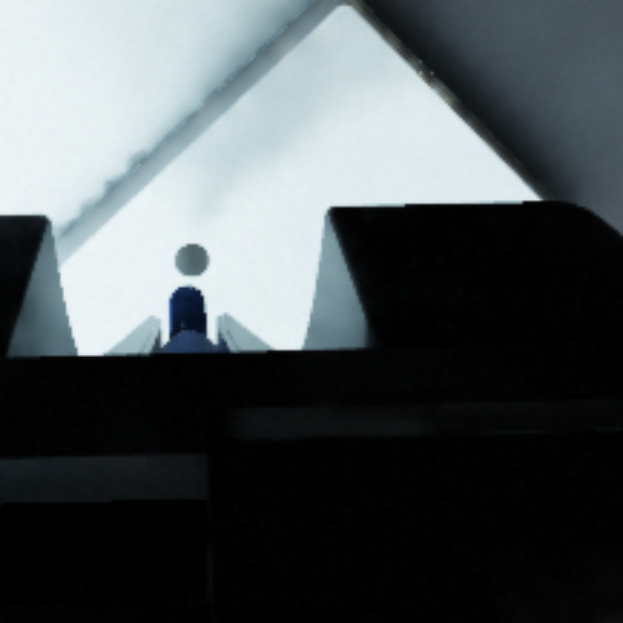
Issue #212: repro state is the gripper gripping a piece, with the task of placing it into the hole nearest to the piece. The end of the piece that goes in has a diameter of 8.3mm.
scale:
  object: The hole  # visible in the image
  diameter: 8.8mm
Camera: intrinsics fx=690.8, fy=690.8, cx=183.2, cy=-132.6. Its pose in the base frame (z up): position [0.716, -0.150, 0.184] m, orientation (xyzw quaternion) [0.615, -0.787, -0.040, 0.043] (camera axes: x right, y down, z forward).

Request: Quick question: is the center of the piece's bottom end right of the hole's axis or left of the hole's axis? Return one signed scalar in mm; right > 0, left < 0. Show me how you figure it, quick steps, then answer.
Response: Leading end at [187, 302], hole at [192, 260]
Gap along the axis ≈ 18.8 mm
Pushed straight in, it lands at [185, 247]
Its miss has a component of 6.1 px left
Scale that way ≈ 3.9 px/mm
Offset = 6.1 / 3.9 = 1.6 mm
Answer: -1.6

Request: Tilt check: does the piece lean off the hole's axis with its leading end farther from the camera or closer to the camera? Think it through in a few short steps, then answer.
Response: If it were straight, the piece would be seen about 39° from end-on
It's seen about 30° from end-on
Its tail end leans 39 - 30 = 9° closer to the camera, so its leading end points farther from the camera
Answer: Farther

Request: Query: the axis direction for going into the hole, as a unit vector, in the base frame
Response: [0.00, 0.00, -1.00]

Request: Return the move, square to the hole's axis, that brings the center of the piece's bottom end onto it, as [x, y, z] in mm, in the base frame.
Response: [-3.9, -0.8, 0.0]

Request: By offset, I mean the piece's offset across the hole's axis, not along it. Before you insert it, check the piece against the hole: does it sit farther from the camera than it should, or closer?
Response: Closer

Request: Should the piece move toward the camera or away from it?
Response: away
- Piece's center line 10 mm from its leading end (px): [188, 329]
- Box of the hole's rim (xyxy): [174, 244, 209, 276]
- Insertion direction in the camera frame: [-0.02, -0.12, 0.99]
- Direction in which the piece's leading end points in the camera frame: [-0.02, 0.04, 1.00]
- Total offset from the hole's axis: 4.0 mm
